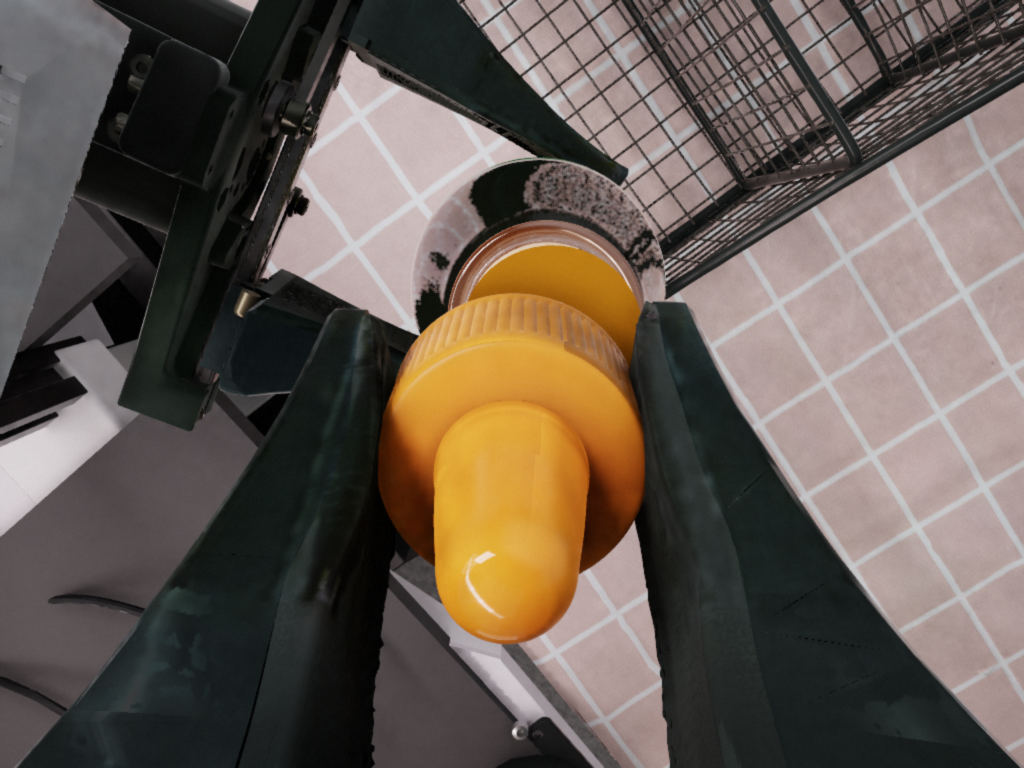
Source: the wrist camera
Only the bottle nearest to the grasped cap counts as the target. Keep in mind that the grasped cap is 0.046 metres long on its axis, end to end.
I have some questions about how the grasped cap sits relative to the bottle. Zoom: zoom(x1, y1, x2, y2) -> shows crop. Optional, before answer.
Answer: zoom(140, 160, 710, 730)
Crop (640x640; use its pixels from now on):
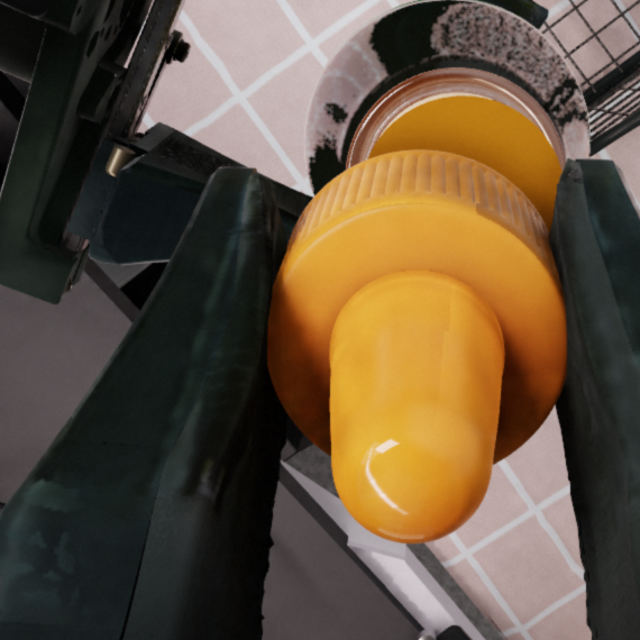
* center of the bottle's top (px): [462, 200]
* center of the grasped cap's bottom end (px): [420, 283]
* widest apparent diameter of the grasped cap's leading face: 274 px
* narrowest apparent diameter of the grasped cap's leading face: 258 px
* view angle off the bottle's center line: 9°
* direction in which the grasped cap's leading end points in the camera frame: [0.02, -0.29, 0.96]
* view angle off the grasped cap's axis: 19°
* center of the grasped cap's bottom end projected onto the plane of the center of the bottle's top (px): [420, 268]
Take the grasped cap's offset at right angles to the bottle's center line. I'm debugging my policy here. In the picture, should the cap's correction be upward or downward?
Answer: Upward
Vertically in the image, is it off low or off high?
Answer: Low
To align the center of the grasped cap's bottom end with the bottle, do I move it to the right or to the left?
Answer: right
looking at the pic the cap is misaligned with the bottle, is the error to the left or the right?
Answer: to the left
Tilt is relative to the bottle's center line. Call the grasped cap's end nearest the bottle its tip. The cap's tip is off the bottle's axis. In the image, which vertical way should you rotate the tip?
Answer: Down
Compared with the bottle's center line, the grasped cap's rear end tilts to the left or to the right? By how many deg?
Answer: 1° left
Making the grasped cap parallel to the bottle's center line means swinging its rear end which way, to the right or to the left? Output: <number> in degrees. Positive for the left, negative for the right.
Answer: -1
